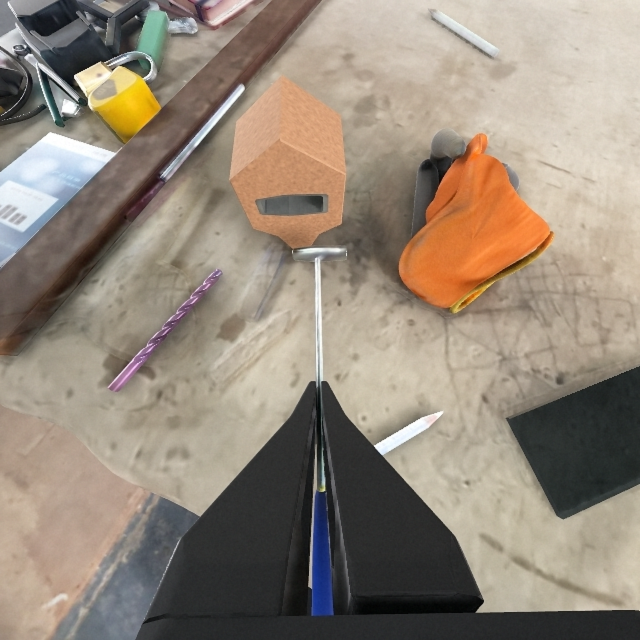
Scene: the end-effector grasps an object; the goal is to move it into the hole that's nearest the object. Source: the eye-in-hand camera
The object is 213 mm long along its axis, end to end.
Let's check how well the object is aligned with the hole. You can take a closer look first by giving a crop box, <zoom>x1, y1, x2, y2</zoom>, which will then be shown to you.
<zoom>150, 140, 450, 440</zoom>
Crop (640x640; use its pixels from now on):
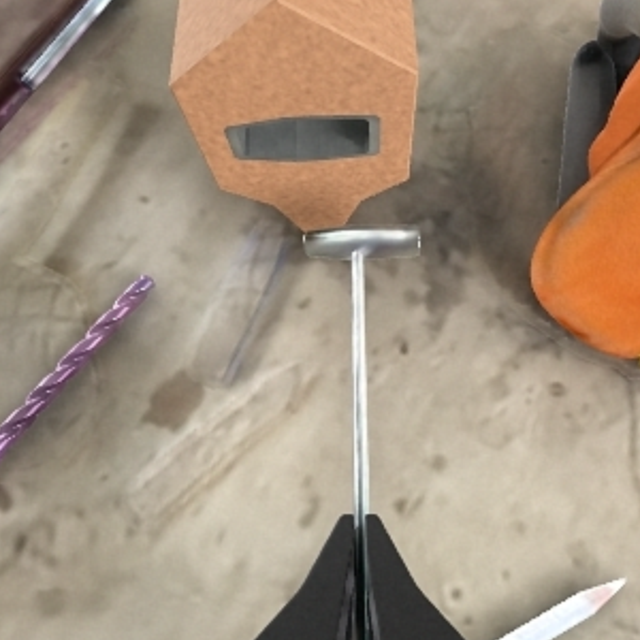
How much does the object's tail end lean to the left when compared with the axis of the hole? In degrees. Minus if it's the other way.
0.9
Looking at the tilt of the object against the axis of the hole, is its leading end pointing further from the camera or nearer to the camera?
Further
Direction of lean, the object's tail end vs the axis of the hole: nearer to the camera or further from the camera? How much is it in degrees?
Nearer, 5.9 degrees
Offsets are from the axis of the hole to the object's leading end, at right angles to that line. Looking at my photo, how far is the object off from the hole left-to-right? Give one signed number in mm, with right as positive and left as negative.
+18.4 mm
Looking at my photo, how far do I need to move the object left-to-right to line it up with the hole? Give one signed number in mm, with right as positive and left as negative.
-18.4 mm
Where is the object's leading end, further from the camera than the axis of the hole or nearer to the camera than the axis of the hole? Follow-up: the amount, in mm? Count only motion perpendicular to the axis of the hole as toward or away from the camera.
Further, 12.8 mm
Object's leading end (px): (362, 228)
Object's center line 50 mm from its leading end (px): (365, 363)
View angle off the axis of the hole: 44.2 degrees
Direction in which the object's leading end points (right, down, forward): [-0.02, -0.92, 0.38]
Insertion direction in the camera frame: [-0.03, -0.96, 0.28]
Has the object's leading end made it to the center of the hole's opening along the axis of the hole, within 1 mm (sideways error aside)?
No
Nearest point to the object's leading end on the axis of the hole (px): (304, 202)
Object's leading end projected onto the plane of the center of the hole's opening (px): (359, 170)
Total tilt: 5.9 degrees
